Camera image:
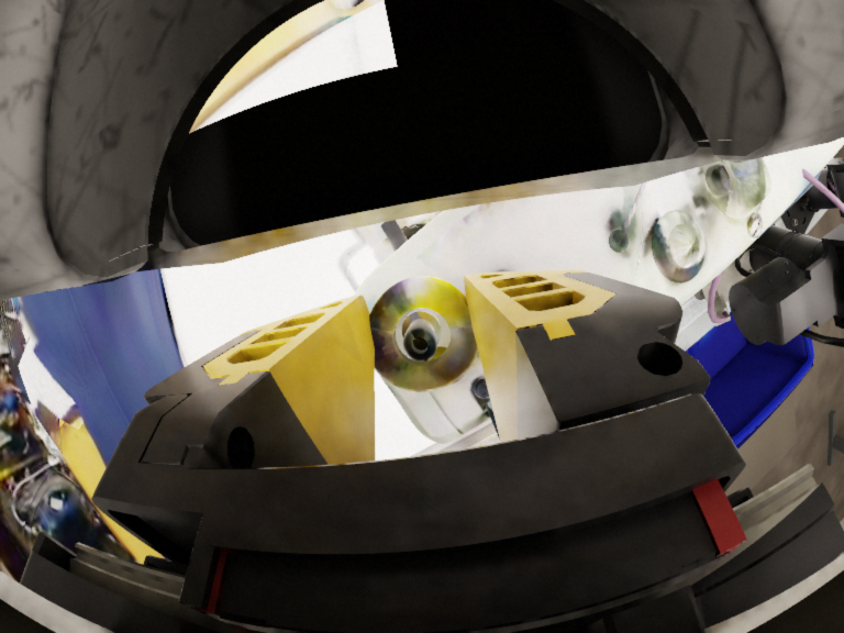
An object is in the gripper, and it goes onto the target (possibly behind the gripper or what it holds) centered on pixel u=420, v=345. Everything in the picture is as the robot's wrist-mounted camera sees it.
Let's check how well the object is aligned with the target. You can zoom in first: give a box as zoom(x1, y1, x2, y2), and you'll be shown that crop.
zoom(330, 250, 490, 410)
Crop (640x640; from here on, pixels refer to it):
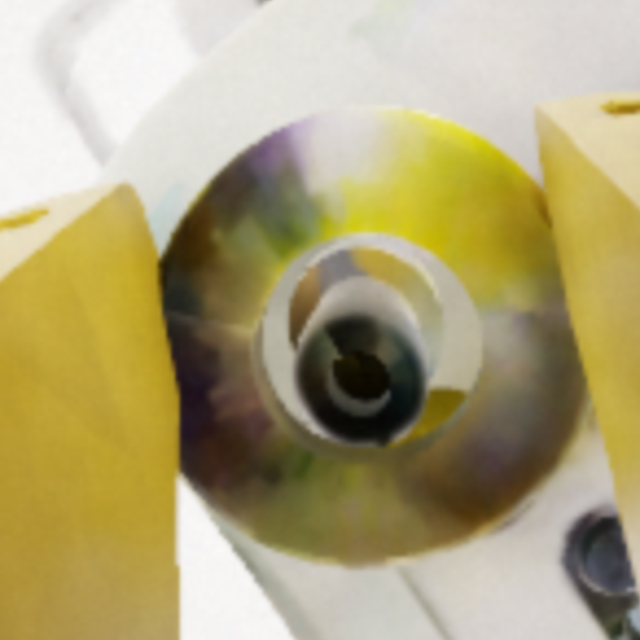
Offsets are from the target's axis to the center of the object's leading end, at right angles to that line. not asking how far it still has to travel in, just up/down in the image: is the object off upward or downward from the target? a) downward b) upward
b
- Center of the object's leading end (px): (366, 336)
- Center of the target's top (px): (360, 383)
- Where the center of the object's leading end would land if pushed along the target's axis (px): (367, 331)
